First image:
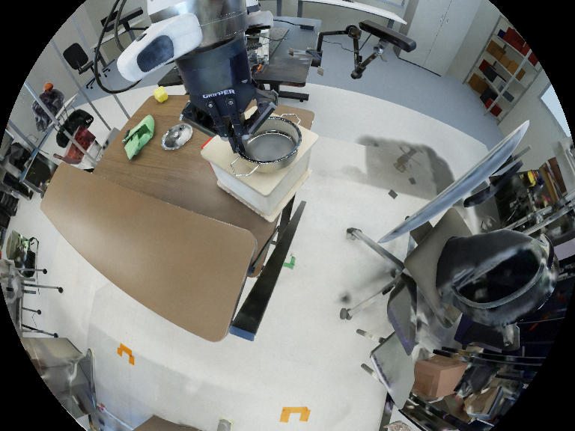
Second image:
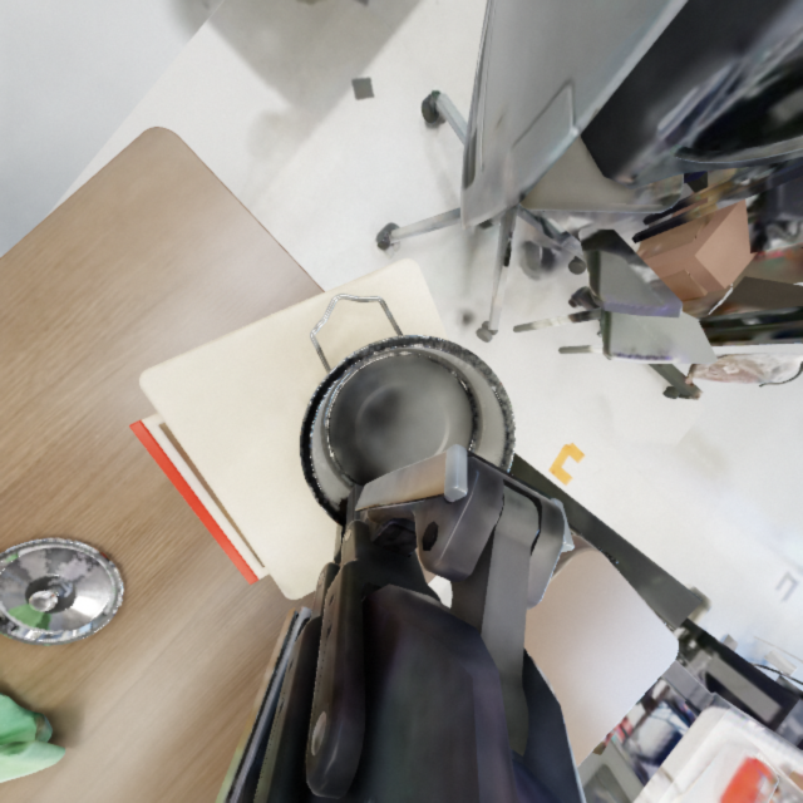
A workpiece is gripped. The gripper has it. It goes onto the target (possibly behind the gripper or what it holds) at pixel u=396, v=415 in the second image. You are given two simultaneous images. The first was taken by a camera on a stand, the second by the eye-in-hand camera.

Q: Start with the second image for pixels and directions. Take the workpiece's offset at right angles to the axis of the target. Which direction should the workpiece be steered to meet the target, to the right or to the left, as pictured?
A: It should be steered to the left.

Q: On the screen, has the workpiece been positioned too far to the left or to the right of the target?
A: It has been positioned too far to the right.

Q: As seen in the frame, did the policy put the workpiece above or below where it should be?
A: Below

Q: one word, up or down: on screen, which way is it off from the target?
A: down

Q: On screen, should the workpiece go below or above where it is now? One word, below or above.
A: above

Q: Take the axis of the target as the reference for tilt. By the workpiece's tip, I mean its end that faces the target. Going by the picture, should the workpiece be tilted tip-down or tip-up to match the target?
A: tip-down

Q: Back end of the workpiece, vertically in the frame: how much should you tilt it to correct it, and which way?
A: 2°, up

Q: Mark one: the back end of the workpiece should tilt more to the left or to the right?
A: right

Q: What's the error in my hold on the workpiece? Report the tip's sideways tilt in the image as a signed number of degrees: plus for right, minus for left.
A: 3°

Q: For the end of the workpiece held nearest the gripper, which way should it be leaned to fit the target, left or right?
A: right
